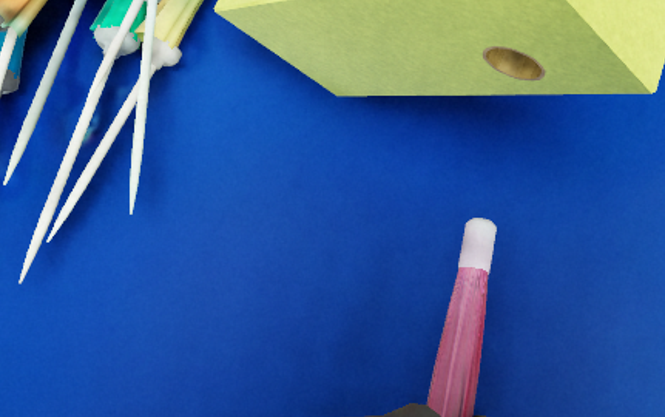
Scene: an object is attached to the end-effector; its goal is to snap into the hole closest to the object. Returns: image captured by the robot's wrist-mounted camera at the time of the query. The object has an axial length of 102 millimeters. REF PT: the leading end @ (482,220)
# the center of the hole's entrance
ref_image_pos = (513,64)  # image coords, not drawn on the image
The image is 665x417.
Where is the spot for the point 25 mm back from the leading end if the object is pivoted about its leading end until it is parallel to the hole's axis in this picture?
(425,377)

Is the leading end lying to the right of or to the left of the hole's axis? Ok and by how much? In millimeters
Right, 4.3 mm

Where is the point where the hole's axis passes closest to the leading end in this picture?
(456,214)

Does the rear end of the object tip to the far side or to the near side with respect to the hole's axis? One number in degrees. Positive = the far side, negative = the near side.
-4.3

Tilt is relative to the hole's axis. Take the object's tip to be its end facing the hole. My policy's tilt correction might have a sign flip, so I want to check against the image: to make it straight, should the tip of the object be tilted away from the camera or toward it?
The tip should be tilted toward the camera.

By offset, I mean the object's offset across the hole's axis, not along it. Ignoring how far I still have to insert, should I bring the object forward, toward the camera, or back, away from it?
I should bring it back.

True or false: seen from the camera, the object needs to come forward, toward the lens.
False

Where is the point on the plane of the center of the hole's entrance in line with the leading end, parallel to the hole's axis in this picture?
(538,66)

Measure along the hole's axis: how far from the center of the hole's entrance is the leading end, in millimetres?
29.1 mm
